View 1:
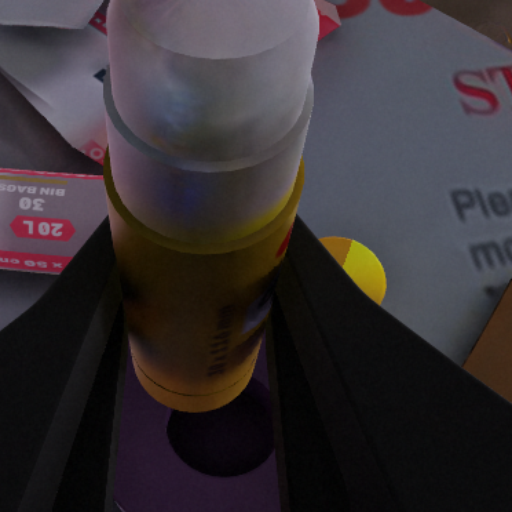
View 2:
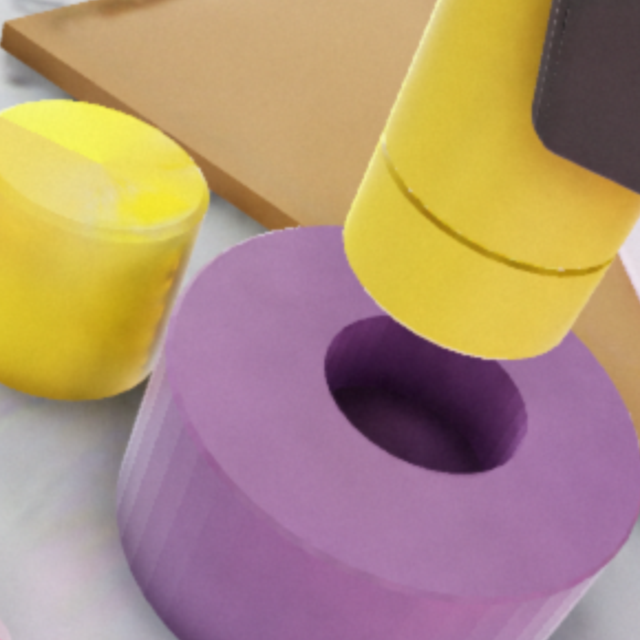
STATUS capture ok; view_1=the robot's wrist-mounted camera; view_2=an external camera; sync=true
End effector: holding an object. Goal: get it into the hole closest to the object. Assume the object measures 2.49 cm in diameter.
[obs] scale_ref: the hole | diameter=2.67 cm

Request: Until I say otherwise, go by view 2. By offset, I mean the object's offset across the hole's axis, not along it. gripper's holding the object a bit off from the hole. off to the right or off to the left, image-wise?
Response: to the left

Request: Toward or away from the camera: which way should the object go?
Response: Away from the camera

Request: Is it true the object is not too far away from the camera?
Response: Yes

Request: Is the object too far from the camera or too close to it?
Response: Too close to the camera, by 11 mm.
